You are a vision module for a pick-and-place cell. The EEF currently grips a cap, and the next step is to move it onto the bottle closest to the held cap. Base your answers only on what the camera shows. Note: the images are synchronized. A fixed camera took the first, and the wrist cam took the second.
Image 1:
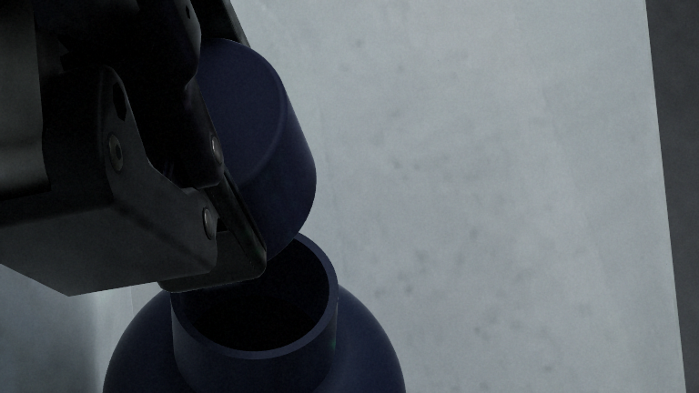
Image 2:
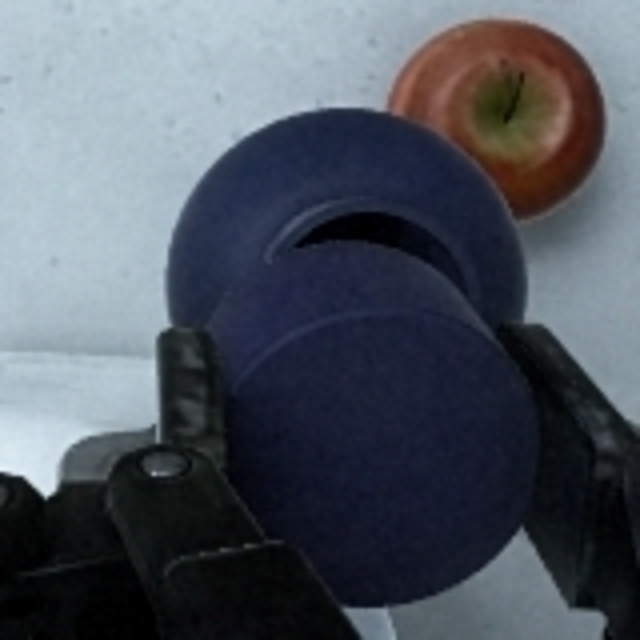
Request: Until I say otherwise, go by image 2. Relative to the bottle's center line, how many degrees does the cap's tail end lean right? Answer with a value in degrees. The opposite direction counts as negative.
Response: 5
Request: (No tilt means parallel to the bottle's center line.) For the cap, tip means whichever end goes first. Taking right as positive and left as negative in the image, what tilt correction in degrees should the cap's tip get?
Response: 5°
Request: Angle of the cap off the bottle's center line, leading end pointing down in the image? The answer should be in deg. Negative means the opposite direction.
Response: -15
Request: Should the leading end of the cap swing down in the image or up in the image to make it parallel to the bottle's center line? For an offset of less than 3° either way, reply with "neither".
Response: Down
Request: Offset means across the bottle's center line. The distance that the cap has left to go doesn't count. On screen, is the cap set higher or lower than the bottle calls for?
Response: lower
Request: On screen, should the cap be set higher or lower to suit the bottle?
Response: higher
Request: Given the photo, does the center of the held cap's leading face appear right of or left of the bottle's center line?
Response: Left
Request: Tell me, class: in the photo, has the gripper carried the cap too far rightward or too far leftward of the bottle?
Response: It has carried it too far leftward.
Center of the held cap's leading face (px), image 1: [218, 194]
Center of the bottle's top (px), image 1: [254, 288]
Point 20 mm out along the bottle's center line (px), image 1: [254, 232]
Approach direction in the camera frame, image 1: [-0.04, 0.62, 0.78]
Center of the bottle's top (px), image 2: [368, 310]
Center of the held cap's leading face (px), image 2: [338, 376]
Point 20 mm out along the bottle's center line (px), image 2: [384, 324]
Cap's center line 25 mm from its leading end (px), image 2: [371, 457]
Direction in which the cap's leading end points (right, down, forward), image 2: [0.03, -0.30, 0.95]
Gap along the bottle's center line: 24.0 mm
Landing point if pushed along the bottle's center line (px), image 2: [325, 353]
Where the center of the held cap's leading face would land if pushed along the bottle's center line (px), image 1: [220, 263]
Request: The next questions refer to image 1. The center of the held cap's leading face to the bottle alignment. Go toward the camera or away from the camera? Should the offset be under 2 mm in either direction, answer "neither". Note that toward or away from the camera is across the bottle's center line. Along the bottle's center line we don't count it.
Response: Toward
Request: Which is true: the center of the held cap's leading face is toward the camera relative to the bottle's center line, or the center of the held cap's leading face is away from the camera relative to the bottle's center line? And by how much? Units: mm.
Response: Away, 7.0 mm
